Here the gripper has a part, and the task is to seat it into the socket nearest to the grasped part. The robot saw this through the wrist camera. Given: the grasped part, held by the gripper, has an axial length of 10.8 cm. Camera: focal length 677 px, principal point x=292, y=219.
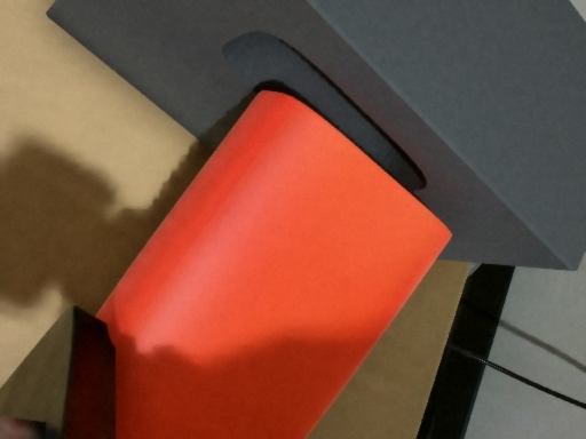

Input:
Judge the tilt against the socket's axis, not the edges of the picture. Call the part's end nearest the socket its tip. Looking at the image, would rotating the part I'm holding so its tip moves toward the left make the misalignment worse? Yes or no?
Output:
No
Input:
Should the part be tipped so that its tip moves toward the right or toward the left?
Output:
Its tip should move toward the left.
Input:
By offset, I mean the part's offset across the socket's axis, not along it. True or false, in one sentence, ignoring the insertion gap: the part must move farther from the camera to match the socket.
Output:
True, it must move farther from the camera.
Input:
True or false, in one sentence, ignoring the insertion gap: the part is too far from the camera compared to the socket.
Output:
False, it is not too far from the camera.
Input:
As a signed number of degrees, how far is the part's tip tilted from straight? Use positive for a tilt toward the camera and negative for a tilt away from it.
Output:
+12.5°
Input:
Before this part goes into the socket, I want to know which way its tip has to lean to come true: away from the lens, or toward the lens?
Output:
Away from the lens
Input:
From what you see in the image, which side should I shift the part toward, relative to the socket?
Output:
The left
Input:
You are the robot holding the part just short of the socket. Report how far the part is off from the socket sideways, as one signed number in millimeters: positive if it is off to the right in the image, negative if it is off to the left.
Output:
+9 mm
